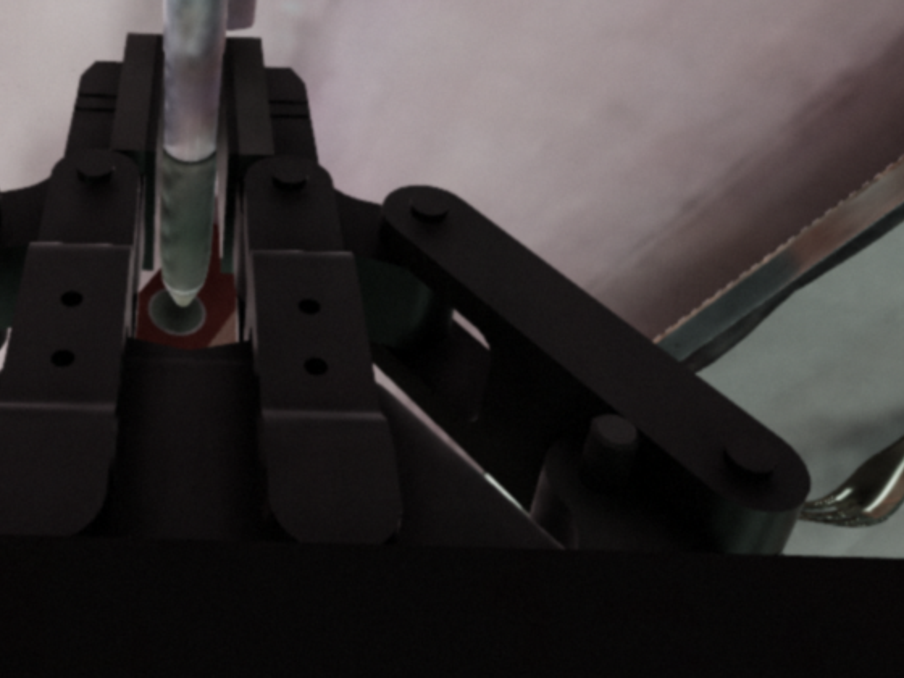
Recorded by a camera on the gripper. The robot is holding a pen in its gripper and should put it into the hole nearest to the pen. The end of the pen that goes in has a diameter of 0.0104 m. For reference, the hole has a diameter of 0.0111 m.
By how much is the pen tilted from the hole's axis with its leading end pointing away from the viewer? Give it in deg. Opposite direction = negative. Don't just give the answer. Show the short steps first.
Leading end at [182, 300]
50 mm back along its center line: [188, 152]
If it were straight, that would be at [232, 132]
The difference has a component of 27.4 px toward the viewer
At about 3.72 px/mm, that's 27.4 / 3.72 = 7.4 mm
Its rear end leans asin(7.4 / 50) = 9° that way, so its leading end points away from the viewer
Answer: 9
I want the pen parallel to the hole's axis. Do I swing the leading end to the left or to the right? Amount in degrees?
8 degrees left
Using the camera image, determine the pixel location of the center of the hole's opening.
[177, 310]
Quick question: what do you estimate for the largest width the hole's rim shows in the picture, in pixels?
51
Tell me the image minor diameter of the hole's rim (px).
41
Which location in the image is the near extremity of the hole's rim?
[171, 331]
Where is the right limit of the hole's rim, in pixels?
[201, 318]
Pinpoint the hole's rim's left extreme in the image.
[152, 303]
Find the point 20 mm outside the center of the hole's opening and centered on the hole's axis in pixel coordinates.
[194, 250]
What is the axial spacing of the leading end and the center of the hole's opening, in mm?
4.3
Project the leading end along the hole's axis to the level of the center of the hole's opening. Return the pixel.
[179, 313]
